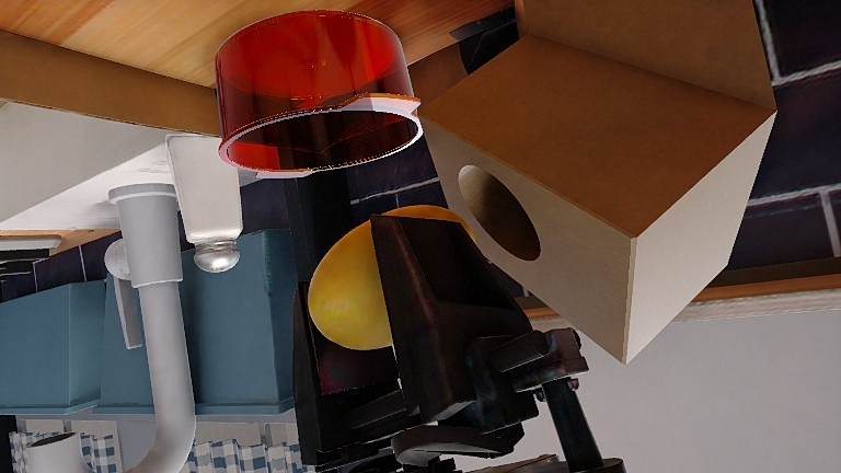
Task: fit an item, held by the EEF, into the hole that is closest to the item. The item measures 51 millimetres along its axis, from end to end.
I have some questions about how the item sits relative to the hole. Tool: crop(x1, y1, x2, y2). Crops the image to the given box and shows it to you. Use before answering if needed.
crop(260, 130, 580, 450)
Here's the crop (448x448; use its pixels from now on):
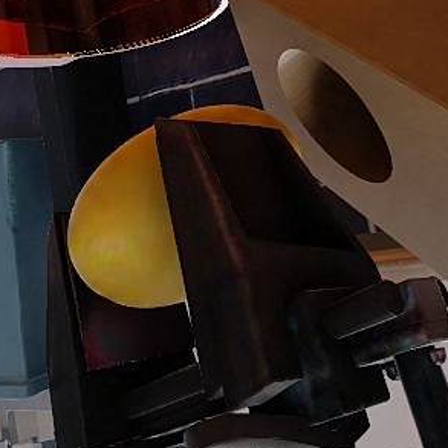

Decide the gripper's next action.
Swing the item's back end 5° down in the image and 4° farther from the camera, pivoting on its leading end. Move the item 2.7 mm down in the image. Then push it straight in.

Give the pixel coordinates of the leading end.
(288, 136)

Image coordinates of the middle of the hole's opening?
(332, 118)

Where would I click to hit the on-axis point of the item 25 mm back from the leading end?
(191, 200)

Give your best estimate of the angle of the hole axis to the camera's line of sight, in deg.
68

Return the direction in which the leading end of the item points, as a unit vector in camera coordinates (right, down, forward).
[0.81, -0.51, 0.29]

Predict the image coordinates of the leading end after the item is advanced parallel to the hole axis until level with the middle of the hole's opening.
(323, 108)

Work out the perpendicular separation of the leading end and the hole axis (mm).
2.8
